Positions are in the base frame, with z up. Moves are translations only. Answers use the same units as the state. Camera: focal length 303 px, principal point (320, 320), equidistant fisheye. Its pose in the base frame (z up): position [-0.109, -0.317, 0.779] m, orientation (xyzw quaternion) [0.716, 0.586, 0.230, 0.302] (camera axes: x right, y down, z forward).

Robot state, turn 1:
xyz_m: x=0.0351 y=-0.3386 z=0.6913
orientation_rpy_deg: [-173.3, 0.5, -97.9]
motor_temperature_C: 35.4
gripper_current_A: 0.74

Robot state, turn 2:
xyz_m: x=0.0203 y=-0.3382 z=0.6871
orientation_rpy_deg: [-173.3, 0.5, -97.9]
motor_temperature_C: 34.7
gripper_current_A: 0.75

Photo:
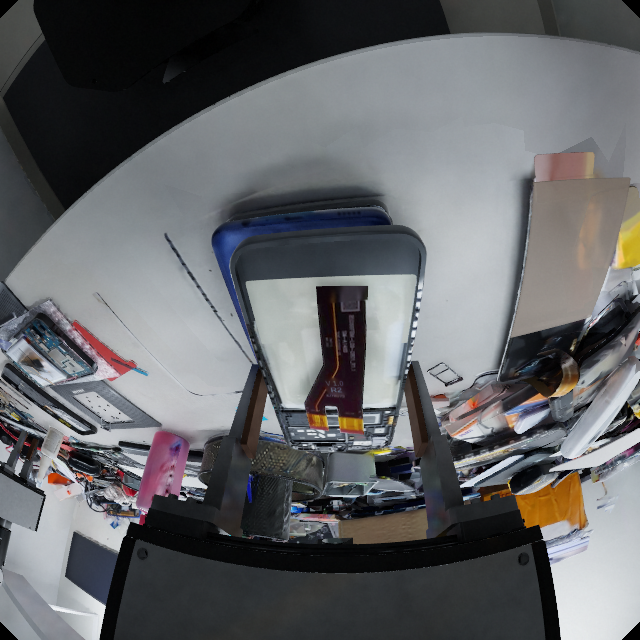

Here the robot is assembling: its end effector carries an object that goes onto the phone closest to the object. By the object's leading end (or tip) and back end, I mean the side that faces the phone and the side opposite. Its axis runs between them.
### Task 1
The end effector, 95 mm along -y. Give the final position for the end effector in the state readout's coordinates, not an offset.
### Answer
x=0.0203 y=-0.4332 z=0.6871

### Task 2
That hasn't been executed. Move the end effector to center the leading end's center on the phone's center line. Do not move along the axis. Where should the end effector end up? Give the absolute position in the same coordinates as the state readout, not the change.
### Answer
x=0.0183 y=-0.3472 z=0.6871

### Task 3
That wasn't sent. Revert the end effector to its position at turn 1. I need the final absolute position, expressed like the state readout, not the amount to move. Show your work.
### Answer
Now at x=0.0203 y=-0.3382 z=0.6871
Move by x=0.0148 y=-0.0004 z=0.0042
x: 0.0203 + 0.0148 = 0.0351
y: -0.3382 - 0.0004 = -0.3386
z: 0.6871 + 0.0042 = 0.6913
Answer: x=0.0351 y=-0.3386 z=0.6913
